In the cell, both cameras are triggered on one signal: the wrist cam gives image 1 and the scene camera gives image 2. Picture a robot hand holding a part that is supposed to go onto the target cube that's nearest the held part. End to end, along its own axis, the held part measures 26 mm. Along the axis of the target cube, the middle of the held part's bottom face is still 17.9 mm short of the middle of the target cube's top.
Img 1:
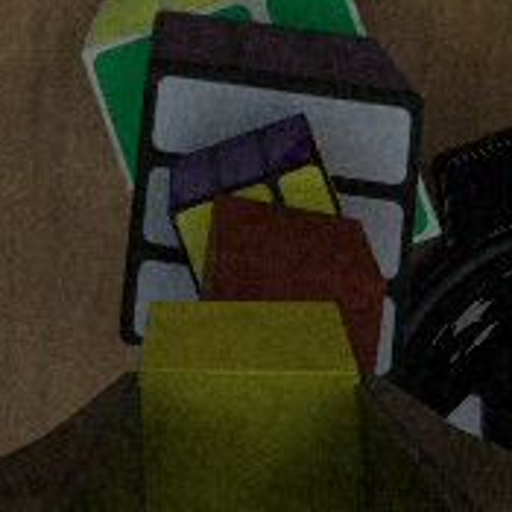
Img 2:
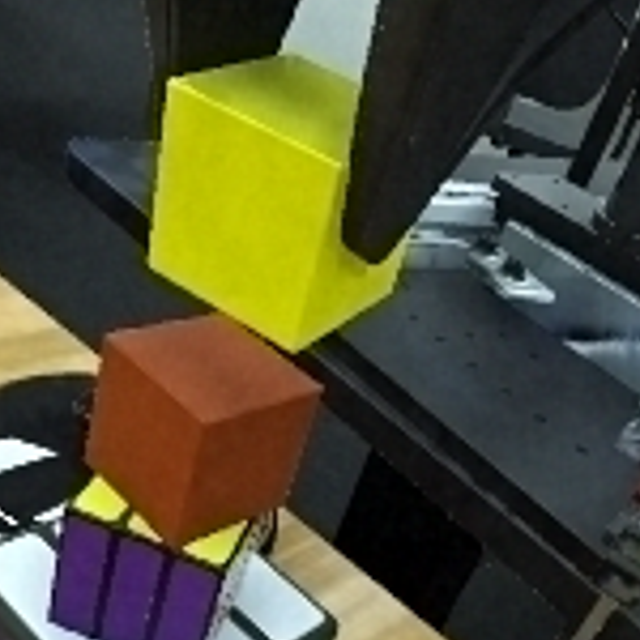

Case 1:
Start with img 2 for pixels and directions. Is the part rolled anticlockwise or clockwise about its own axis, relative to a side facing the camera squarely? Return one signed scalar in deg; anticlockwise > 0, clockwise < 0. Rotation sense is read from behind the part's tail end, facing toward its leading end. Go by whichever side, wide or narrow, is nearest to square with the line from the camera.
-30

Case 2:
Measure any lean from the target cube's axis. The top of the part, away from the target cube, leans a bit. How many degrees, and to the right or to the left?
3° to the left

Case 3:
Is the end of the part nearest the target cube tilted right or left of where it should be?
right

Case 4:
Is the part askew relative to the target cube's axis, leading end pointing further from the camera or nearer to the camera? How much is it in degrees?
further, 6°

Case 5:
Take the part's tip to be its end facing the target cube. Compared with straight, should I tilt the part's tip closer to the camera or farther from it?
Closer to the camera.

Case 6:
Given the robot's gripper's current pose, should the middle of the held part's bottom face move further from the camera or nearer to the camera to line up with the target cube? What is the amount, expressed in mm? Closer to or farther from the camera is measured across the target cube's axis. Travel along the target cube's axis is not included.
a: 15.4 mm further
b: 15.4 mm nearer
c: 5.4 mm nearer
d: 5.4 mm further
d

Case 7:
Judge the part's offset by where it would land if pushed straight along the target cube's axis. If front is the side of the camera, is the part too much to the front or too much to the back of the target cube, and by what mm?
Too much to the front, 5.4 mm.

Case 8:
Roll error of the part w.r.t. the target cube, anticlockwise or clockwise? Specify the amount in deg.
anticlockwise, 11°

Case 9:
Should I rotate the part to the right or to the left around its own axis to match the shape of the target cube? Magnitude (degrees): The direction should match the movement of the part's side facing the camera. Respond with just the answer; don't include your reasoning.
left, 11°

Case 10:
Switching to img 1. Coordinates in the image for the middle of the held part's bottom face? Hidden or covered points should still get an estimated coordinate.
(246, 404)

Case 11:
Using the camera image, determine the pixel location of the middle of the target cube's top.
(290, 354)

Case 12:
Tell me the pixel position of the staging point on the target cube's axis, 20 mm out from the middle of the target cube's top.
(303, 429)

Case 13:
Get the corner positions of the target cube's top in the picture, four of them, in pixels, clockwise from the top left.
(216, 248), (388, 282), (365, 463), (191, 426)

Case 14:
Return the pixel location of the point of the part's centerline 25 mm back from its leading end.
(253, 495)

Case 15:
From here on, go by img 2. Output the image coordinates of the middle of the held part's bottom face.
(273, 281)

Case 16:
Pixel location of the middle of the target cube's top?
(216, 360)

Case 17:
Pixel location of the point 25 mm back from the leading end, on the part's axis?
(312, 105)

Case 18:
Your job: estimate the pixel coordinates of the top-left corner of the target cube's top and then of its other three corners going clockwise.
(101, 332), (225, 310), (326, 387), (205, 423)

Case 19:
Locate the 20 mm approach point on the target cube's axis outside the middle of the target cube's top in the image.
(246, 243)

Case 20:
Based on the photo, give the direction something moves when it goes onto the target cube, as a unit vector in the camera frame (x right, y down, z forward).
[-0.27, 0.78, 0.57]

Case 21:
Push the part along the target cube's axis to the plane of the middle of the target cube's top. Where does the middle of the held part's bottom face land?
(244, 385)

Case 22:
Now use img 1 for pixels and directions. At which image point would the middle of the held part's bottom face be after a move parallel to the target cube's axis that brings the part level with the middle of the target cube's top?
(241, 340)

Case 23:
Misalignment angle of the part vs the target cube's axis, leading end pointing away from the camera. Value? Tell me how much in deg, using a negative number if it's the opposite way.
7

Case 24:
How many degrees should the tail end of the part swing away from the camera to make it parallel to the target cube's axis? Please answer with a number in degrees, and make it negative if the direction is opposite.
7
